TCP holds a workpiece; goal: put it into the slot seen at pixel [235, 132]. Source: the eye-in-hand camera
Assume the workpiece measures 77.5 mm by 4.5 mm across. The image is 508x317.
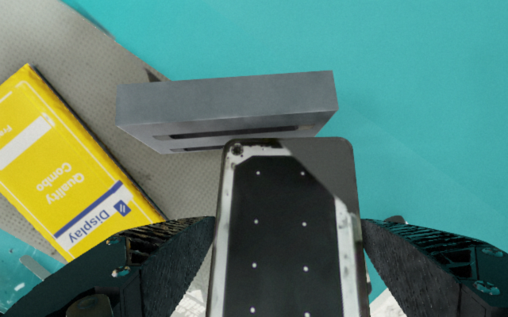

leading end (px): [285, 138]
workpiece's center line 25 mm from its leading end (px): [285, 177]
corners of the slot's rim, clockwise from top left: [167, 135], [300, 125], [297, 130], [172, 139]
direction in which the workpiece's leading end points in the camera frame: [0.05, -0.93, 0.36]
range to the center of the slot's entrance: 15.7 cm
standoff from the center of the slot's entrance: 8 mm

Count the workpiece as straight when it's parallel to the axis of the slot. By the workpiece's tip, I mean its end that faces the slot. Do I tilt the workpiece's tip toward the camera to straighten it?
Yes.

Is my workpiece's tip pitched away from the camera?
Yes.

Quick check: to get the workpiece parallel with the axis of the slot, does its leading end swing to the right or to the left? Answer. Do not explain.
left

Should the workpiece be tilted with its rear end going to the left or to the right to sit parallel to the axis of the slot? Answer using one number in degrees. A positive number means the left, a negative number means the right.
-7

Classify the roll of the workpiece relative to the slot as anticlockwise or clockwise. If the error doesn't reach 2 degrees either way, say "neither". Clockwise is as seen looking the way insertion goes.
anticlockwise

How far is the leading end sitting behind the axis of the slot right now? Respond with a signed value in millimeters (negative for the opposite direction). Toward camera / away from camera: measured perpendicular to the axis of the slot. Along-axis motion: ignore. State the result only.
-2
